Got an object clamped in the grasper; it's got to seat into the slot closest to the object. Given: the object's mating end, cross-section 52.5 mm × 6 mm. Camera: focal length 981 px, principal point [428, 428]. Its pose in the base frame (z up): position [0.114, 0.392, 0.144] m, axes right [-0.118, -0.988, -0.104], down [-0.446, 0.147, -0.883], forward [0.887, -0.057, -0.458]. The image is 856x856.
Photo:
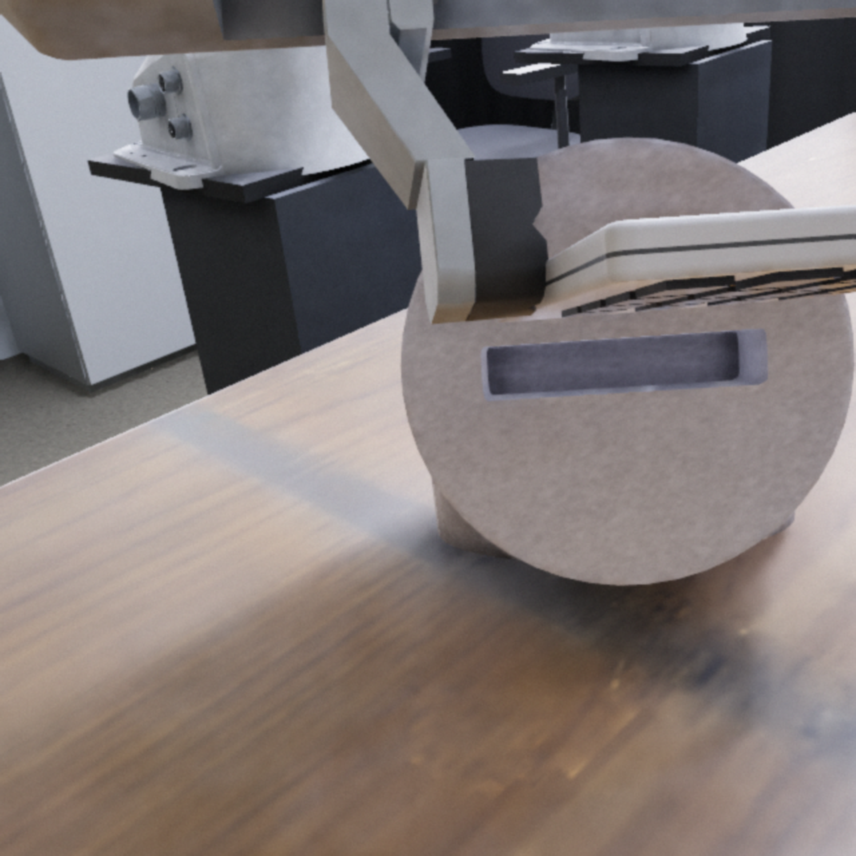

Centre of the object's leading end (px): [634, 296]
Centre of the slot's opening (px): [622, 365]
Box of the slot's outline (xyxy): [480, 328, 768, 401]
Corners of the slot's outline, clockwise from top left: [480, 347], [766, 328], [768, 384], [483, 401]
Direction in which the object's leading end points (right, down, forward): [-0.07, -0.07, 1.00]
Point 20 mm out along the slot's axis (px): [632, 367]
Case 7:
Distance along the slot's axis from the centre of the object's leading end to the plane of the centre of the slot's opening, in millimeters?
Hard to tell from nearly end-on: probably 6 to 28 mm. A side view would settle it.
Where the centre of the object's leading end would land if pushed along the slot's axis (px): [622, 302]
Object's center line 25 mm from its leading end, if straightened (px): [650, 287]
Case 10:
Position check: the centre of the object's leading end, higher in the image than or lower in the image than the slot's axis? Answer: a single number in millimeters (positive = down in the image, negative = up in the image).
-13
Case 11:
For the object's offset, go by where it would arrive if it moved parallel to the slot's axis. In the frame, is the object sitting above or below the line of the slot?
Above
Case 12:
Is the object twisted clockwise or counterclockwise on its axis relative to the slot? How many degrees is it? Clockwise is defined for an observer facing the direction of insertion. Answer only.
0.9 deg counterclockwise
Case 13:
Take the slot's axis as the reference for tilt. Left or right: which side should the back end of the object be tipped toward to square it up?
Left
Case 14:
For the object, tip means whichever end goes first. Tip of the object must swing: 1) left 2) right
2
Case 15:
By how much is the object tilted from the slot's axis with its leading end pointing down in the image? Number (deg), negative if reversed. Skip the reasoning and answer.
0.7
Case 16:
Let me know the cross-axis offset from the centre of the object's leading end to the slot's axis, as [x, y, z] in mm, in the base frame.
[-4.8, 1.7, -11.8]
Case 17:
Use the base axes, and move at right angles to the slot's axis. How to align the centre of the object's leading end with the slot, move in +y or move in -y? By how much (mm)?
2 mm +y
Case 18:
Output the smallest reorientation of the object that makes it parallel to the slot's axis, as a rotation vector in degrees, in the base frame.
[-4, 1, -9]
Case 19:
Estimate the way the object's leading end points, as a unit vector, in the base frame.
[0.92, 0.00, -0.39]
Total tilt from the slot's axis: 10.2 deg
